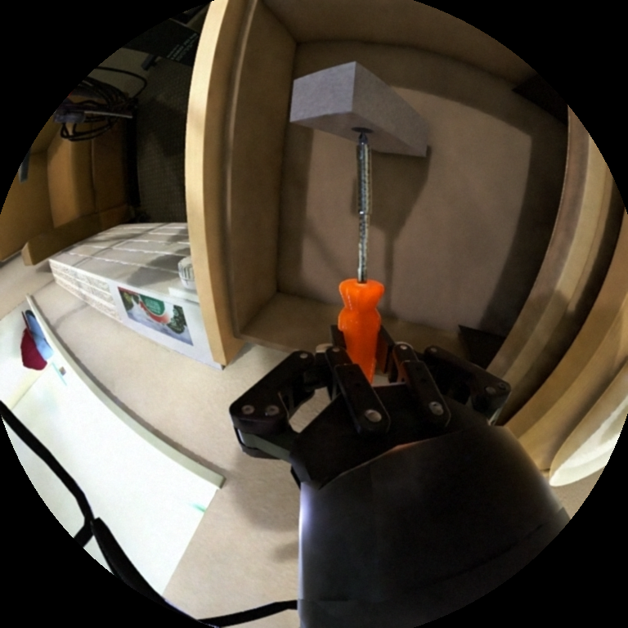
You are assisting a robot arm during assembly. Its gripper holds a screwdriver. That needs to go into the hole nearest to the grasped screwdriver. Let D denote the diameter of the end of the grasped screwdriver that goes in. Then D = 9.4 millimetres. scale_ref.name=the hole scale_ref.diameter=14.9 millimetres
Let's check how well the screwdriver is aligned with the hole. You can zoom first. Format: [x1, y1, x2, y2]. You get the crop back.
[320, 90, 420, 190]
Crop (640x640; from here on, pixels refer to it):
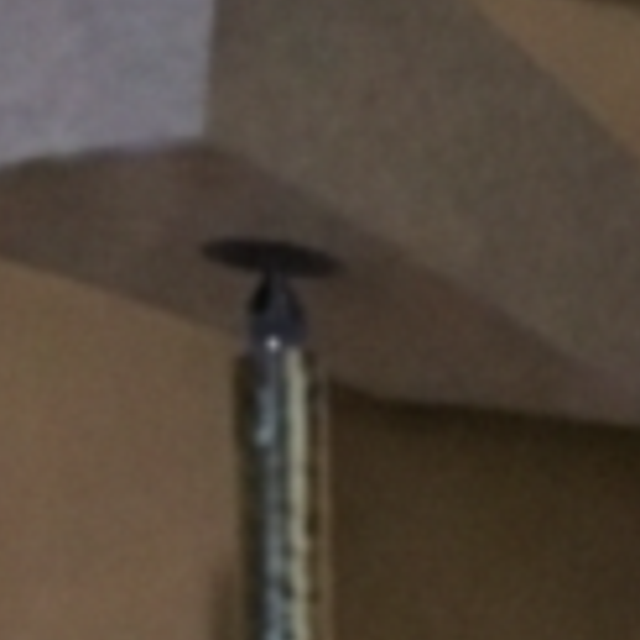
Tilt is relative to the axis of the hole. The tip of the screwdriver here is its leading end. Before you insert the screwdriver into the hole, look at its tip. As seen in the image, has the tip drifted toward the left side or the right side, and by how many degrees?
The left side, 7 degrees
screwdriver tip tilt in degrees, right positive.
-7
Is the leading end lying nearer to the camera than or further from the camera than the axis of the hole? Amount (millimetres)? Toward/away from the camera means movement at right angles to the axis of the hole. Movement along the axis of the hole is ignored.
Can't tell exactly from this view: somewhere between 1 mm further and 11 mm further. I'd look again from closer, or from another side.
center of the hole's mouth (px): [272, 258]
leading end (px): [273, 268]
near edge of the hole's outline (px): [274, 241]
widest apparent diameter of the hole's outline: 148 px
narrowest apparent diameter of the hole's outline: 34 px
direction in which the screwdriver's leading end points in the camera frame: [-0.01, -0.93, -0.37]
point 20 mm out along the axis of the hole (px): [254, 437]
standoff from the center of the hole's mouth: 0 mm
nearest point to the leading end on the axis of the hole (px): [272, 261]
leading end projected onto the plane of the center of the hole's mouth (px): [274, 265]
